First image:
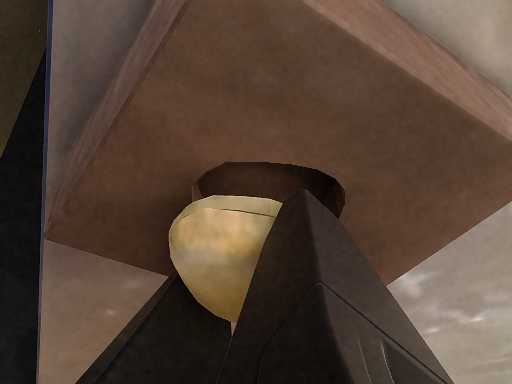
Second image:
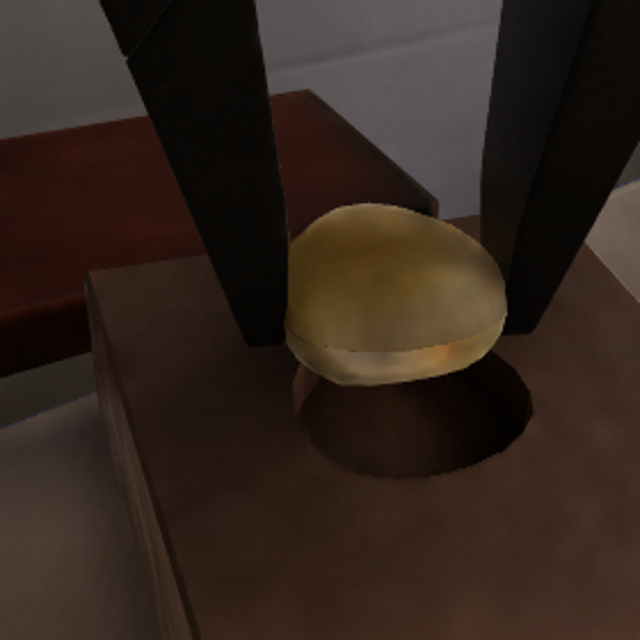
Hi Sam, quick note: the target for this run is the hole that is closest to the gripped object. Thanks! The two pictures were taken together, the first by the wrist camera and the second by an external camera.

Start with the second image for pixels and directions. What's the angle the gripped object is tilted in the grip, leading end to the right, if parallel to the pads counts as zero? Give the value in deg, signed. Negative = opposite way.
0
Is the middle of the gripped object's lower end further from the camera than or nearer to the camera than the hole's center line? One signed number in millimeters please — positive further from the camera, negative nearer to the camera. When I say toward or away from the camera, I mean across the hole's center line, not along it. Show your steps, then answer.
The second image: leading end at (379, 329), hole at (406, 383)
The first image: leading end at (247, 240), hole at (265, 209)
Let g be the gap along the axis, d the offset away from the second image's camera, and s the offset to the right in the second image
s ≈ -3.5 mm
In the second image it looks 5.9 mm out along the axis: 0.75 g + 0.66 d + 0.01 s = 5.9
In the first image it looks 5.1 mm out along the axis: 0.75 g - 0.59 d - 0.29 s = 5.1
Solving: g = 6.6 mm, d = 1.5 mm
Answer: 1.5
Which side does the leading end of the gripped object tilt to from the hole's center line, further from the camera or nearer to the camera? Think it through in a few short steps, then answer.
If it were straight, the gripped object would be seen about 52° from end-on
It's seen about 60° from end-on
Its back end leans 60 - 52 = 8° further from the camera, so its leading end points nearer to the camera
Answer: nearer
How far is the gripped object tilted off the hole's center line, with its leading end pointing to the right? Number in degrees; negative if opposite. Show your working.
Leading end at (379, 329)
10 mm back along its center line: (382, 250)
If it were straight, that would be at (384, 257)
The difference has a component of 2.9 px to the left
At about 9.41 px/mm, that's 2.9 / 9.41 = 0.3 mm
Its back end leans asin(0.3 / 10) = 2° that way, so its leading end points to the right
Answer: 2
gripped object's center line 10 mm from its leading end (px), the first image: (244, 283)
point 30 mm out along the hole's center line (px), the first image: (282, 361)
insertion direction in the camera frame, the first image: [-0.07, -0.73, 0.68]
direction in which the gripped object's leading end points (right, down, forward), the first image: [0.04, -0.64, 0.76]
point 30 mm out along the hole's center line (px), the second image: (427, 159)
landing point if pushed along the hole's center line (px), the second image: (376, 373)
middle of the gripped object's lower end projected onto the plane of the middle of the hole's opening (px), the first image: (245, 212)
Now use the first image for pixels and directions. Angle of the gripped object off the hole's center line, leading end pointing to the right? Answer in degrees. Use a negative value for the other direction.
6
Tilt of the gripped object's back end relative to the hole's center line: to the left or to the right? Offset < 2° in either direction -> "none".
left
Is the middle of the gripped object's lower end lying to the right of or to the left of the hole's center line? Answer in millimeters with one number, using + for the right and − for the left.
-3.8
